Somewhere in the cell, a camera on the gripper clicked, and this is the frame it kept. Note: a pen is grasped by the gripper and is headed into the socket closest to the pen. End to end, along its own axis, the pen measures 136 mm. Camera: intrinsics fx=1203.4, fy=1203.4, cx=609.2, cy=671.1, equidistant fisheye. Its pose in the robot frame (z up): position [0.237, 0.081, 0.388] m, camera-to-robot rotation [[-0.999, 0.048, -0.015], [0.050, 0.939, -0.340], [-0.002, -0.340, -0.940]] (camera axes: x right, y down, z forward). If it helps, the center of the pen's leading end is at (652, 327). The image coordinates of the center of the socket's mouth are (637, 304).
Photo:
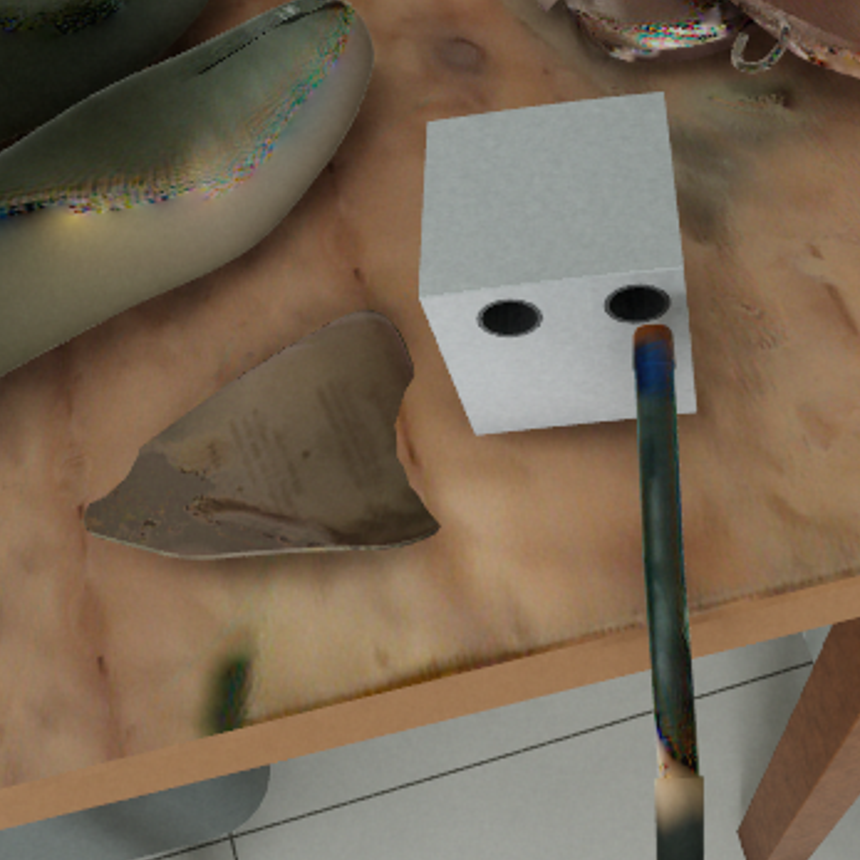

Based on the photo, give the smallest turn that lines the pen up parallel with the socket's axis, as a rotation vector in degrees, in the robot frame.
[15, 0, 1]
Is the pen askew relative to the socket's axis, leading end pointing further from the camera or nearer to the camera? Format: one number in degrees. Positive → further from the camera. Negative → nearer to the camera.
-15
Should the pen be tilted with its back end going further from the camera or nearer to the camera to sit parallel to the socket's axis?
Nearer
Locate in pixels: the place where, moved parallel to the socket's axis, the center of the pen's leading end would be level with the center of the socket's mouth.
(650, 298)
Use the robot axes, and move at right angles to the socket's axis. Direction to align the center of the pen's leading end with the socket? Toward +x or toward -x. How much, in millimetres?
+x, 2.6 mm
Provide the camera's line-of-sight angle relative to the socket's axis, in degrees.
53°
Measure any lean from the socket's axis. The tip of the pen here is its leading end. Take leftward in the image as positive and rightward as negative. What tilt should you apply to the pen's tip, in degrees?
2°
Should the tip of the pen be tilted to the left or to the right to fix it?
The tip should be tilted to the left.
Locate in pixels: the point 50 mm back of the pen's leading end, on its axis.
(664, 566)
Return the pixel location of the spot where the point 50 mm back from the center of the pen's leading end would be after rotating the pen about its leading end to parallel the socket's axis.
(670, 545)
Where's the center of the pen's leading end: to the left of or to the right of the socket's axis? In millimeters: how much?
Right, 2.8 mm
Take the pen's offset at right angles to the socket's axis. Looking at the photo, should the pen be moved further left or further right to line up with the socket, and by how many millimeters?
Further left, 2.8 mm
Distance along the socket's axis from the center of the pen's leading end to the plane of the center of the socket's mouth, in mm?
7.6 mm
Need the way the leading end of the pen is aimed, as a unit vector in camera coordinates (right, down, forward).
[-0.04, -1.00, 0.08]
